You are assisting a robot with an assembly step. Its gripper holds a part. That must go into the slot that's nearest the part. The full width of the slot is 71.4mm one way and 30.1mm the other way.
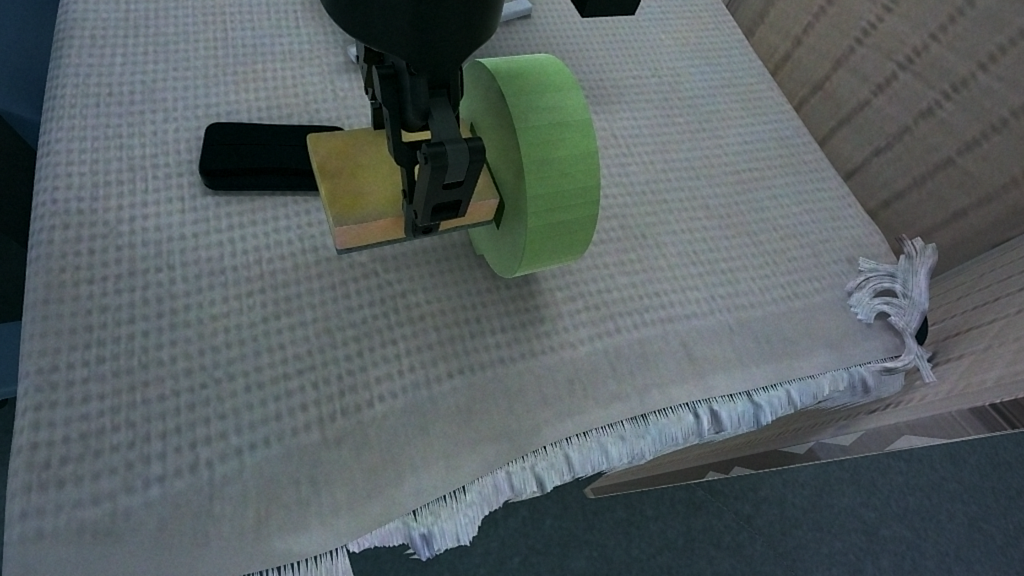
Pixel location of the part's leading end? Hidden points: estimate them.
(478, 169)

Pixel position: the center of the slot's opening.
(484, 175)

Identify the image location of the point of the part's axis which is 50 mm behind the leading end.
(404, 181)

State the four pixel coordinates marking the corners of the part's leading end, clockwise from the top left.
(464, 115), (502, 197), (493, 224), (458, 146)

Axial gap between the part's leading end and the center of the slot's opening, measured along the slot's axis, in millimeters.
3 mm

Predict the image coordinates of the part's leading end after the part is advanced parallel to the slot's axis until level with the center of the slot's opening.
(483, 169)

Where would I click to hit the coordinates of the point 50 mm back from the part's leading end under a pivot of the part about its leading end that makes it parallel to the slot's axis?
(404, 181)

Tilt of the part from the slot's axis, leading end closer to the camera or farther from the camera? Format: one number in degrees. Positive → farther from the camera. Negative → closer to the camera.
4

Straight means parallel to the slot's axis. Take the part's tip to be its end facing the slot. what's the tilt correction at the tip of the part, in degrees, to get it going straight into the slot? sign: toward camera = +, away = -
+4°

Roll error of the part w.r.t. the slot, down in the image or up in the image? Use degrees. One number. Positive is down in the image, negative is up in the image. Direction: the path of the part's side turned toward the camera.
-1
